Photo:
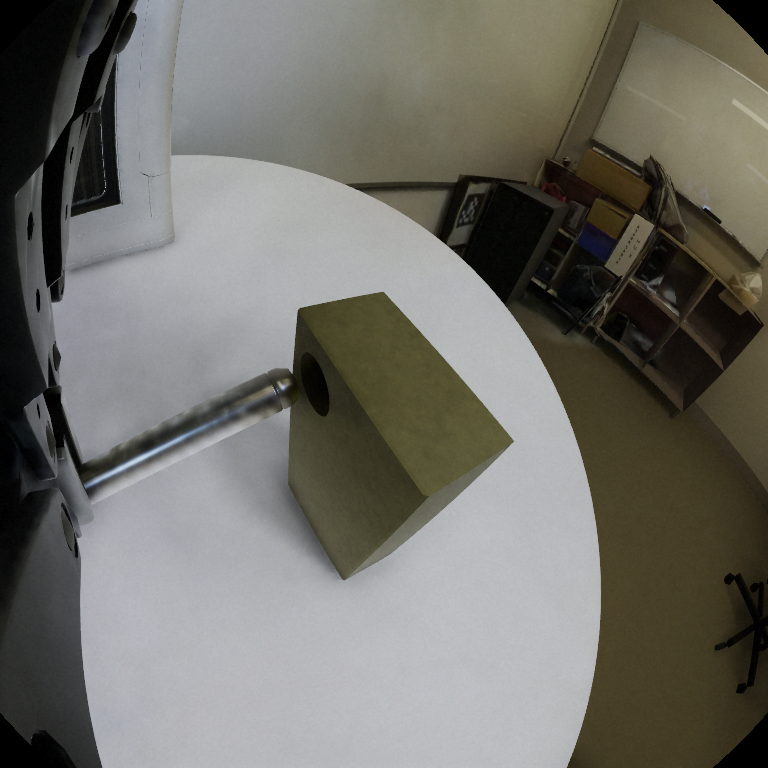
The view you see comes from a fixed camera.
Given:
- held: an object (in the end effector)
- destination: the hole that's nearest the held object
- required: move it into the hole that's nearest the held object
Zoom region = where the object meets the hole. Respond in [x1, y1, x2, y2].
[150, 280, 360, 490]
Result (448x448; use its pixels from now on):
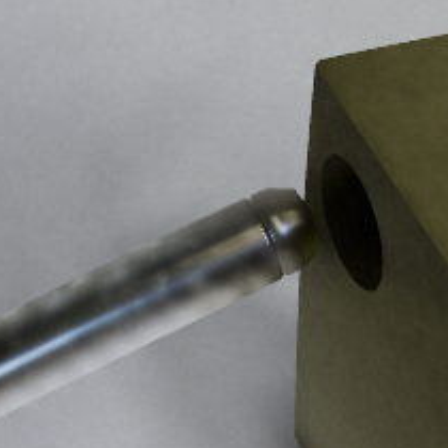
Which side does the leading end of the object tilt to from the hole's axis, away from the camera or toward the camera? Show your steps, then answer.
If it were straight, the object would be seen about 73° from end-on
It's seen about 80° from end-on
Its rear end leans 80 - 73 = 7° away from the camera, so its leading end points toward the camera
Final answer: toward
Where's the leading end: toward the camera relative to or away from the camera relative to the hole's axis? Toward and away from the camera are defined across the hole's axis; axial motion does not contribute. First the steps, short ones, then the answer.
Leading end at (314, 215), hole at (349, 223)
Gap along the axis ≈ 0.3 mm
Pushed straight in, it lands at (316, 215)
Its miss has a component of 29.0 px away from the camera
Scale that way ≈ 2.73 px/mm
Offset = 29.0 / 2.73 = 10.6 mm
Final answer: away
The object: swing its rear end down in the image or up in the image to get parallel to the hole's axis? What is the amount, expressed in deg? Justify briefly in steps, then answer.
Leading end at (314, 215)
30 mm back along its center line: (89, 312)
If it were straight, that would be at (79, 292)
The difference has a component of 22.6 px down in the image
At about 8.73 px/mm, that's 22.6 / 8.73 = 2.6 mm
Its rear end leans asin(2.6 / 30) = 5° that way, so its leading end points up in the image
Final answer: 5 degrees up
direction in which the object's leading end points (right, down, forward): [0.84, -0.38, 0.38]
